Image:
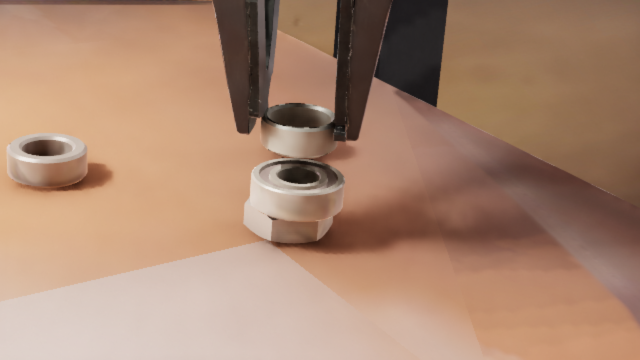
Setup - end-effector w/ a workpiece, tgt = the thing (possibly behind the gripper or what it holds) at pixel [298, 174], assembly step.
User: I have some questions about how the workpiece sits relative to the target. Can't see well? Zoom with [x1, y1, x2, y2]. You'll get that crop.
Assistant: [200, 80, 380, 260]
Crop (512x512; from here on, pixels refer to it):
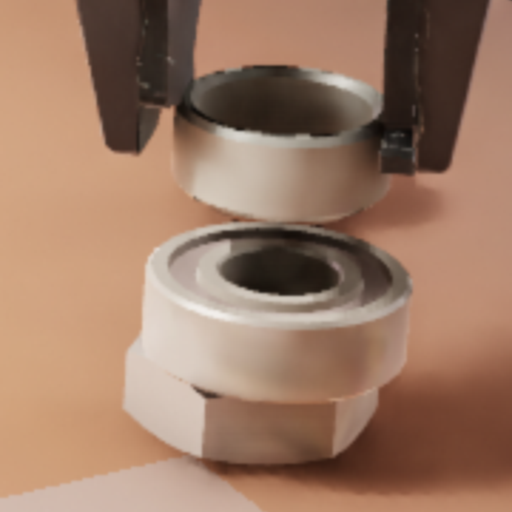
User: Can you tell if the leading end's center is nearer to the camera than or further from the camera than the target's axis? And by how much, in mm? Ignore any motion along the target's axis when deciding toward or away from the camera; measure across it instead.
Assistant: Further, 1 mm
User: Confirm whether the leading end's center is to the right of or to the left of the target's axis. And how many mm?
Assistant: 0 mm
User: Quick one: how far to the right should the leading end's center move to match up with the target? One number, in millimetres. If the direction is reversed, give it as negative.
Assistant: 0
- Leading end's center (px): [280, 182]
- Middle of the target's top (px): [279, 268]
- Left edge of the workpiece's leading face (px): [171, 175]
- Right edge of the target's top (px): [414, 276]
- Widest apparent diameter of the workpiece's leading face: 218 px
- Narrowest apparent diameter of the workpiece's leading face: 81 px
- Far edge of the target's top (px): [282, 219]
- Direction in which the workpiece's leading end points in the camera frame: [-0.07, 0.91, 0.40]
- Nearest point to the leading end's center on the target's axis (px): [284, 189]
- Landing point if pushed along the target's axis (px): [276, 261]
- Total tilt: 1°
